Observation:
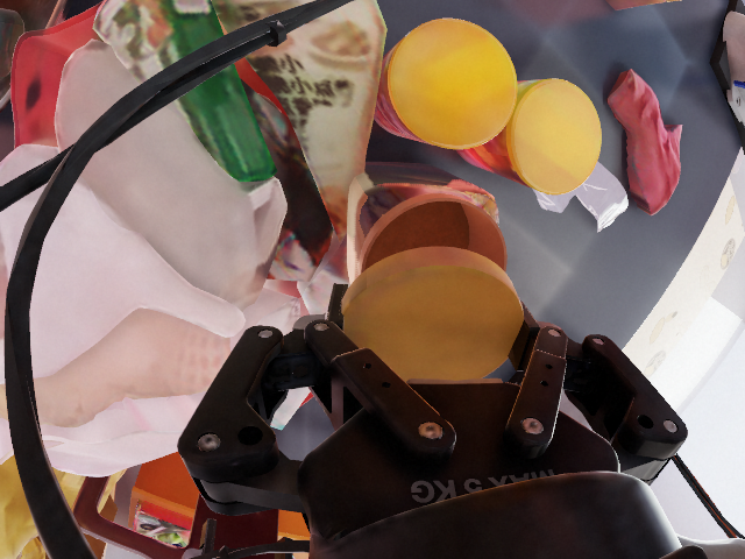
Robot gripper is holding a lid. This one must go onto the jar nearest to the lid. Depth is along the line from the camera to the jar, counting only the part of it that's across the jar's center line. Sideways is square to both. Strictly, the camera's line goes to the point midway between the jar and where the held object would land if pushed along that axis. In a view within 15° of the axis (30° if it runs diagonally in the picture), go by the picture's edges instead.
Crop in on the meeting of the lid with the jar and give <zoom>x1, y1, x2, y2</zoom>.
<zoom>190, 100, 580, 490</zoom>
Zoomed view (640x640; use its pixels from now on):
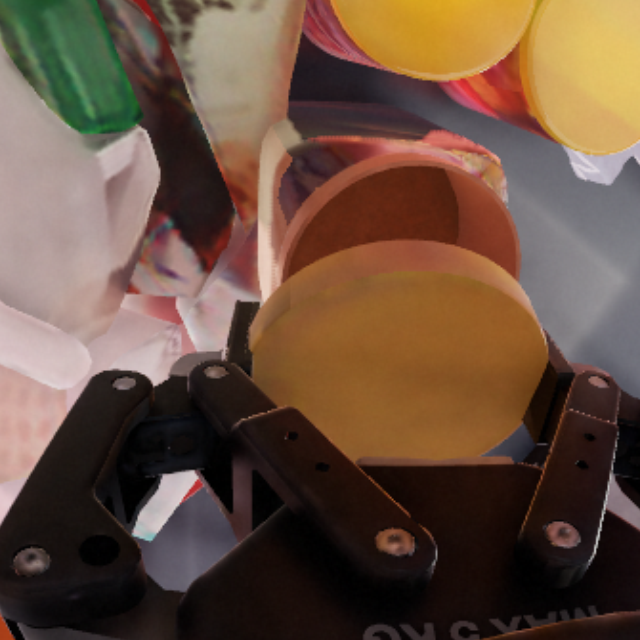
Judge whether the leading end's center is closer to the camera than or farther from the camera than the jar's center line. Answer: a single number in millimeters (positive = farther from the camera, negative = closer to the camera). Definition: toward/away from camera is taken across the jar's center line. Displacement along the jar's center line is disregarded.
6.0
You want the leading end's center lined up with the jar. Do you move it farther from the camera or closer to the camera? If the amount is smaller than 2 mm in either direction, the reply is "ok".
Closer
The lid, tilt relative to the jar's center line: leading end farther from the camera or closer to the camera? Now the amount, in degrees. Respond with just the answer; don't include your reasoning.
Closer, 5.7°
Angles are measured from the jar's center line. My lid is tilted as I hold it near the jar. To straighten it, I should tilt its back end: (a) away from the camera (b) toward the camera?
b
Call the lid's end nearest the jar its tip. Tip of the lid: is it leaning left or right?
Right.
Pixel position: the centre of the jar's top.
[407, 285]
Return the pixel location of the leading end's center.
[393, 365]
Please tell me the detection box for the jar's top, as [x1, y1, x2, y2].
[280, 159, 520, 389]
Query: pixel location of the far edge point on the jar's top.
[455, 370]
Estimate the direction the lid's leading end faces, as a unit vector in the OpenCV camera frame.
[0.01, -0.62, 0.78]
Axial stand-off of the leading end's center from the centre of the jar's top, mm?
21.3 mm
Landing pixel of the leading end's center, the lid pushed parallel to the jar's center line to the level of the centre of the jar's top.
[373, 326]
